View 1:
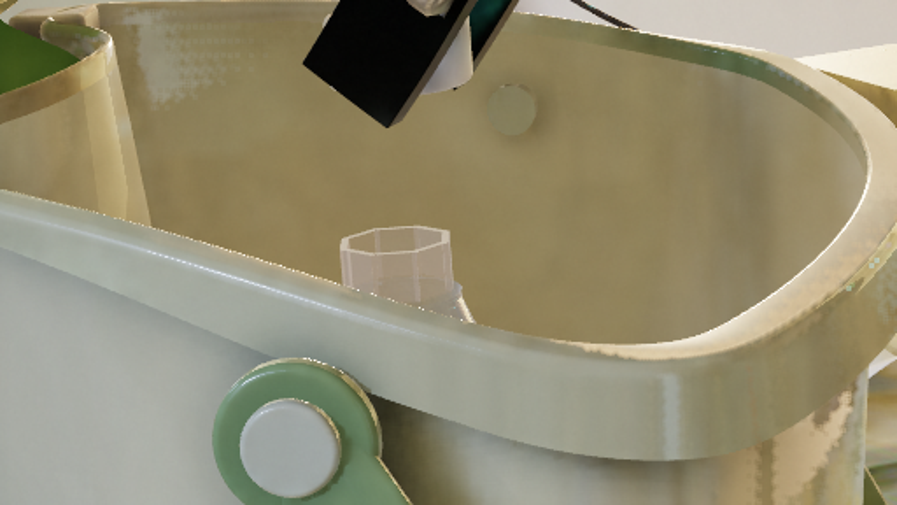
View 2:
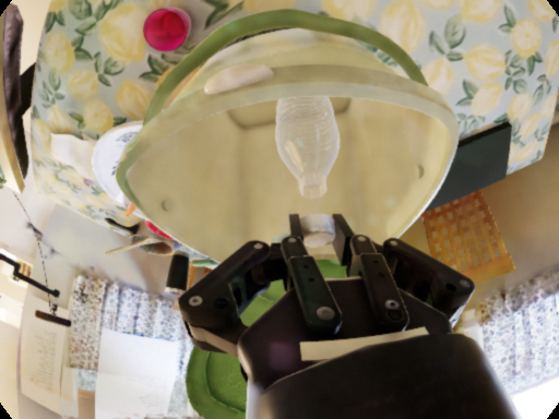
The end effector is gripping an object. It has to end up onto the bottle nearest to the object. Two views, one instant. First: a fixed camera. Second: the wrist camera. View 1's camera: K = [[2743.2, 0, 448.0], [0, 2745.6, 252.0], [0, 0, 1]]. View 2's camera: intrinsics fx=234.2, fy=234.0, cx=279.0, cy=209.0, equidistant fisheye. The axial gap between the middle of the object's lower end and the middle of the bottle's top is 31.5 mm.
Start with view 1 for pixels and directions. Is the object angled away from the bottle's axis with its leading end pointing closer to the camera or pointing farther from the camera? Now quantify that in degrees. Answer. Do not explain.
farther, 1°

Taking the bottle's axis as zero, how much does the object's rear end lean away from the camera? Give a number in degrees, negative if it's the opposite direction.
-1

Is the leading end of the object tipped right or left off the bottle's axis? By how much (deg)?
left, 1°

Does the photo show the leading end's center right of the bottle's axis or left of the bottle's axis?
right

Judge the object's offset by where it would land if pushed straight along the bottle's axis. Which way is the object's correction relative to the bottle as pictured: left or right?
Left
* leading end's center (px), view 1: [400, 82]
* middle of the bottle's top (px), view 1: [394, 240]
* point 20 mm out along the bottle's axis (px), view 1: [386, 141]
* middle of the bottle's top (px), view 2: [313, 190]
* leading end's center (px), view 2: [315, 222]
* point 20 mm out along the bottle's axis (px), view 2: [314, 211]
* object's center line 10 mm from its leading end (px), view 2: [316, 234]
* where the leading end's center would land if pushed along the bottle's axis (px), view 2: [312, 188]
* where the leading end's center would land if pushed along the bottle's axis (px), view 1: [413, 239]

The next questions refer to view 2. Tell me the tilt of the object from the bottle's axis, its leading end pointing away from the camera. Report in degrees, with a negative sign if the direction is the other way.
1
